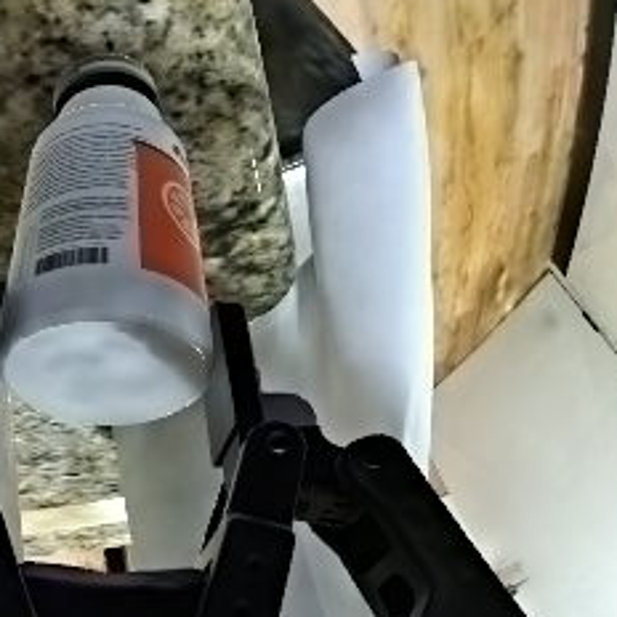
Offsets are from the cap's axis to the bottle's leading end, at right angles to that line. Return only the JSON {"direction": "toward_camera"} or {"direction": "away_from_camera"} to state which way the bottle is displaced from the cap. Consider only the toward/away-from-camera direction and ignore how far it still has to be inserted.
{"direction": "toward_camera"}

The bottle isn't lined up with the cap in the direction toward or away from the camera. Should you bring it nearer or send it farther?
Farther

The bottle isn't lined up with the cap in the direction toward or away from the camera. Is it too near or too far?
Too near

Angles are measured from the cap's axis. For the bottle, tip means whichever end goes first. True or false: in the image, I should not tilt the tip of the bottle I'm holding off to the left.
False

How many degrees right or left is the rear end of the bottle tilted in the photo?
6° left.

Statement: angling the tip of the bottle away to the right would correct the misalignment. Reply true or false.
false
